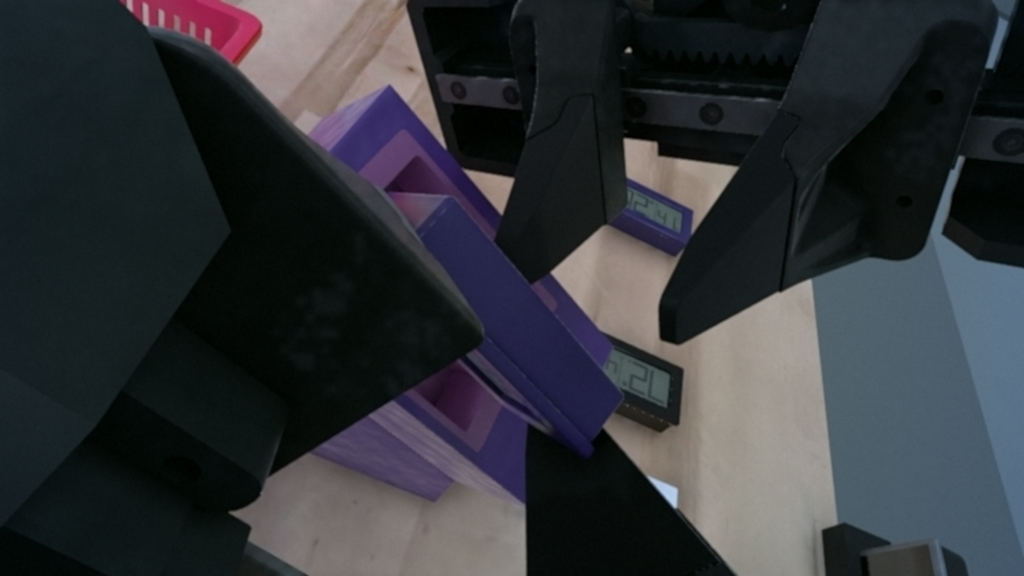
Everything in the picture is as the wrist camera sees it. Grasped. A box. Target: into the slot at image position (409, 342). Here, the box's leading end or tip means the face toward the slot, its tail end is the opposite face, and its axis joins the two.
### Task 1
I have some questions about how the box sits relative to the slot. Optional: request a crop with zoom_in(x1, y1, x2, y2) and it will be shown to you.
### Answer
zoom_in(240, 40, 680, 480)
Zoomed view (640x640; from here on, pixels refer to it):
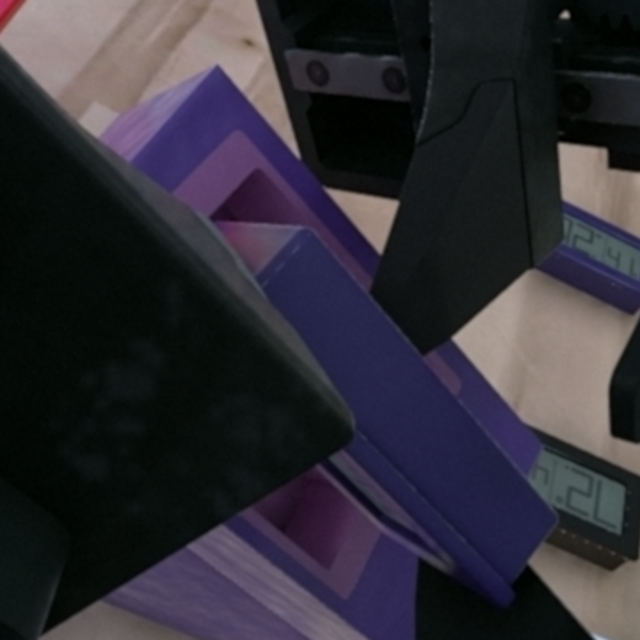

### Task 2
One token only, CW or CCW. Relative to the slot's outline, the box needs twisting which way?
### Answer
CCW

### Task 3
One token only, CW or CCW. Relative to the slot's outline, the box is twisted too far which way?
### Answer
CW

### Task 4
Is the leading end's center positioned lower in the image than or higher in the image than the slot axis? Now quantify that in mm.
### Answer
8.9 mm higher

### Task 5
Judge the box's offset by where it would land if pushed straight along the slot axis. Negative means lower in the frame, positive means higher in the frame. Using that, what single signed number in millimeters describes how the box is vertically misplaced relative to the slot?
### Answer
+8.9 mm

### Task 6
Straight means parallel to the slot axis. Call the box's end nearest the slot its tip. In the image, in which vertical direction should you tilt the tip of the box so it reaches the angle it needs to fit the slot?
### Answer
Down

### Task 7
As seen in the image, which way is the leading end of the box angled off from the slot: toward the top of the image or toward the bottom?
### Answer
top

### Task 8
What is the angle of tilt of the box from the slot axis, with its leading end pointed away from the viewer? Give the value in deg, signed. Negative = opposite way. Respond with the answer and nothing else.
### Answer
9

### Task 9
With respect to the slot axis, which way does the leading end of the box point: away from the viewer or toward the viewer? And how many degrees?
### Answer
9° away

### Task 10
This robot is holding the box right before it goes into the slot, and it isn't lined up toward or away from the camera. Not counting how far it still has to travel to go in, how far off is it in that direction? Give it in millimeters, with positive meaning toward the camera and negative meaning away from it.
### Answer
+5.8 mm

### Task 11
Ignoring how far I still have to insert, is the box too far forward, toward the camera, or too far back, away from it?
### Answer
It's too far forward.

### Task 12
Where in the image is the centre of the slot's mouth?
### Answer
[247, 439]

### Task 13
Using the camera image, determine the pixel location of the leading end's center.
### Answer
[304, 388]

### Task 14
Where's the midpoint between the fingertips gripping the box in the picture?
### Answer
[341, 389]

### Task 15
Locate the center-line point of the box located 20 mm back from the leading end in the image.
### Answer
[368, 416]

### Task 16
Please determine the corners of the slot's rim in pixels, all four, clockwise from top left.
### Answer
[152, 286], [373, 493], [328, 571], [84, 370]

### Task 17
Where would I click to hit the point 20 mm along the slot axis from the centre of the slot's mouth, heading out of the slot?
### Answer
[314, 447]

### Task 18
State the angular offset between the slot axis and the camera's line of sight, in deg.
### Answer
32

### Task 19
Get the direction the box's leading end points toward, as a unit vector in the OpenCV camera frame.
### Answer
[-0.51, -0.15, 0.85]

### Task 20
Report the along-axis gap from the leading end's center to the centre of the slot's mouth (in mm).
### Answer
24.2

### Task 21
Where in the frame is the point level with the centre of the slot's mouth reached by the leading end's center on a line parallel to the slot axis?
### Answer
[222, 386]
